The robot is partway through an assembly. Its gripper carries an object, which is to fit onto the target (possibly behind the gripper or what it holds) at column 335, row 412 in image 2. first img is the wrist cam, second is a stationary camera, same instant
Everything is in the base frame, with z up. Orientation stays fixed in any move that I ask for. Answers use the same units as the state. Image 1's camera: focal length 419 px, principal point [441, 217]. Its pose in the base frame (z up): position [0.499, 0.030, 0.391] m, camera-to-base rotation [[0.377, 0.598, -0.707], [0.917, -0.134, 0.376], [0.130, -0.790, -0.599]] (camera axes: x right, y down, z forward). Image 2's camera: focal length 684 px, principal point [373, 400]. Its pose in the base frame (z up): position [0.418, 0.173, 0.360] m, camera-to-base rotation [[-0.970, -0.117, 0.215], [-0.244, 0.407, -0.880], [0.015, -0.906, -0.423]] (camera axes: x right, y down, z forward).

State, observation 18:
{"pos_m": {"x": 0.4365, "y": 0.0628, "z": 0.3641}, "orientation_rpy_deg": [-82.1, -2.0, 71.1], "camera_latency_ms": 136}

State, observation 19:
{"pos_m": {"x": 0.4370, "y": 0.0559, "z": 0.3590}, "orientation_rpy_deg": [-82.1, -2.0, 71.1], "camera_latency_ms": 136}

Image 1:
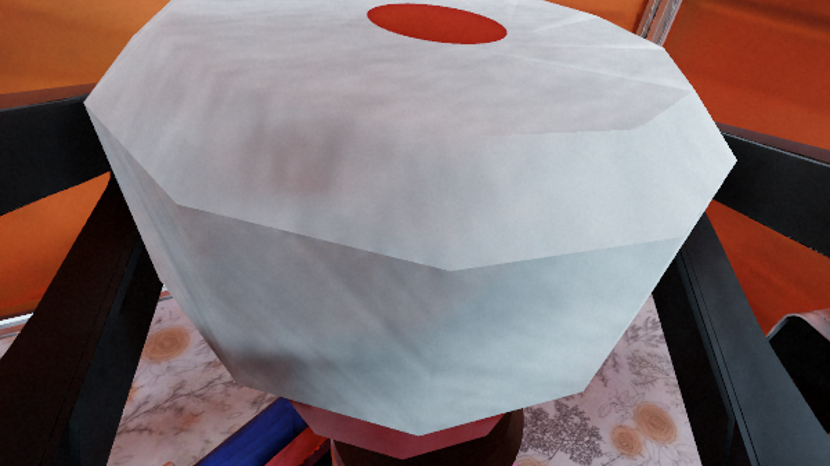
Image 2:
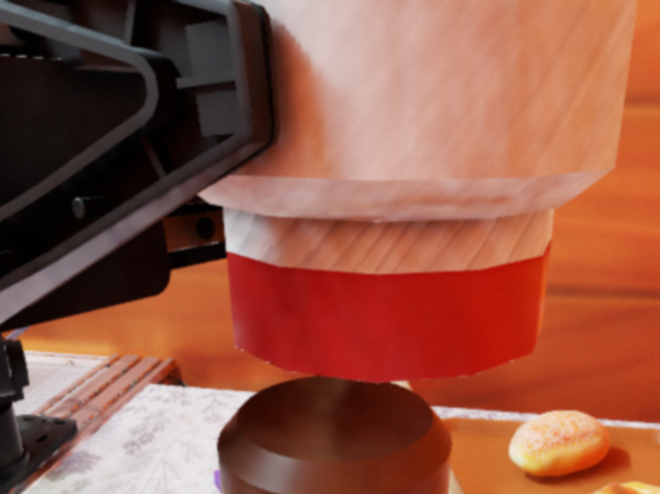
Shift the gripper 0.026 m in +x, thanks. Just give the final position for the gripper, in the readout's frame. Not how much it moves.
{"x": 0.4630, "y": 0.0559, "z": 0.3590}
